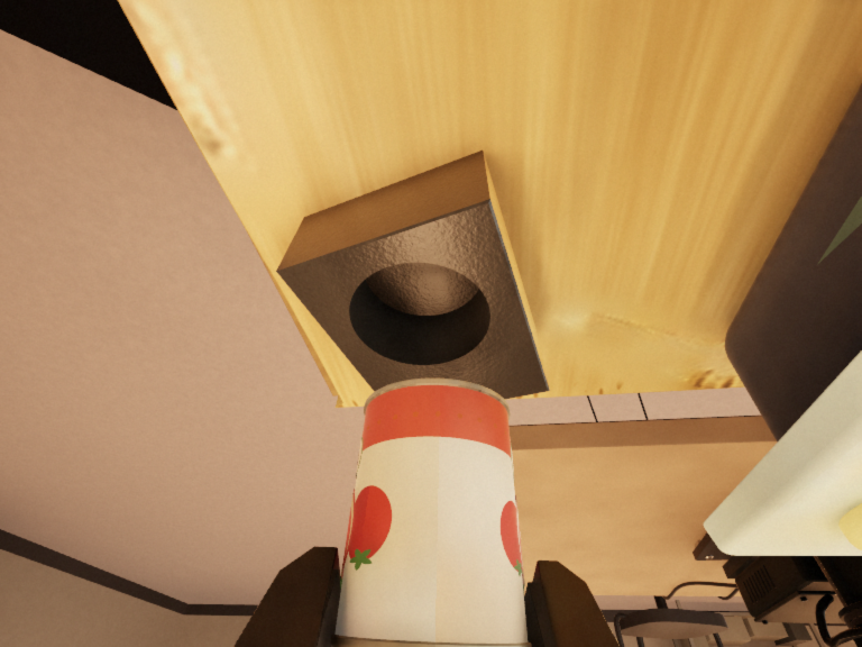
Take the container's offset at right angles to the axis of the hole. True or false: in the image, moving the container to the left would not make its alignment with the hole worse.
True
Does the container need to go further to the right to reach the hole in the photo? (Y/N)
N
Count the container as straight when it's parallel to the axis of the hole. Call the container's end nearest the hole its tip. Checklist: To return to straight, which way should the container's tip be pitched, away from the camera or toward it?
The tip should be pitched 9° away from the camera.
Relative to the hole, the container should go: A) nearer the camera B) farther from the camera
A
